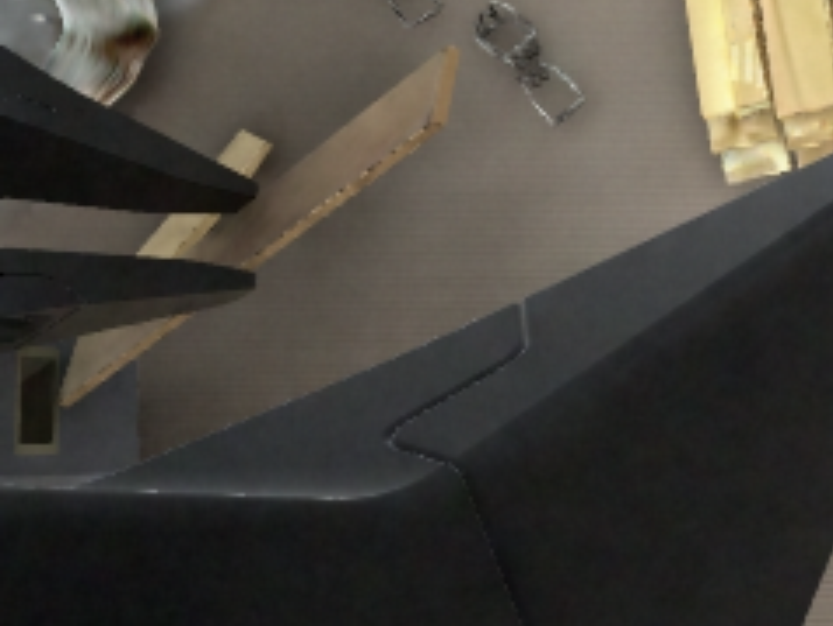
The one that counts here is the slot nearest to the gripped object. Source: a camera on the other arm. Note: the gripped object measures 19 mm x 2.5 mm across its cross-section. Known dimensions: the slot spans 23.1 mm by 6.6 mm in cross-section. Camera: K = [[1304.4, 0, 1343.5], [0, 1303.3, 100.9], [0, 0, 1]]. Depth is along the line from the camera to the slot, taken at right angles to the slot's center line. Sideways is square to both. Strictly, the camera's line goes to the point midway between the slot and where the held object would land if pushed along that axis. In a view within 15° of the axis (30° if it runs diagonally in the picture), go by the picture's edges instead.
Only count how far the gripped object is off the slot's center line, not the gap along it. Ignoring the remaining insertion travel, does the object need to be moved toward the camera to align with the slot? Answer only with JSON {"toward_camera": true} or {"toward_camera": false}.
{"toward_camera": true}

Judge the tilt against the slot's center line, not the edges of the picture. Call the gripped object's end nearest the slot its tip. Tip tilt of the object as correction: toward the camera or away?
As correction, the tip should be tilted 7° toward the camera.

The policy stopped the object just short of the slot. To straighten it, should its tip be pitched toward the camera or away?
Its tip should be pitched toward the camera.

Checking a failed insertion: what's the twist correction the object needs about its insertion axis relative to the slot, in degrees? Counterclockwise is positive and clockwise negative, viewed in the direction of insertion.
12°

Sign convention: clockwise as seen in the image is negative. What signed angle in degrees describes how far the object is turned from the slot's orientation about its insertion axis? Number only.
-12

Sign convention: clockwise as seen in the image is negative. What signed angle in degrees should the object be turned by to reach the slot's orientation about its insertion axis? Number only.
12

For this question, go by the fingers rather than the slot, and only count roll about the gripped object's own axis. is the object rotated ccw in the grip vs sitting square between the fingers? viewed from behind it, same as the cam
no

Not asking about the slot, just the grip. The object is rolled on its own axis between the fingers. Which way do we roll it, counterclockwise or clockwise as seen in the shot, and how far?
Counterclockwise, 9°

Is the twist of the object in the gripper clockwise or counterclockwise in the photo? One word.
clockwise
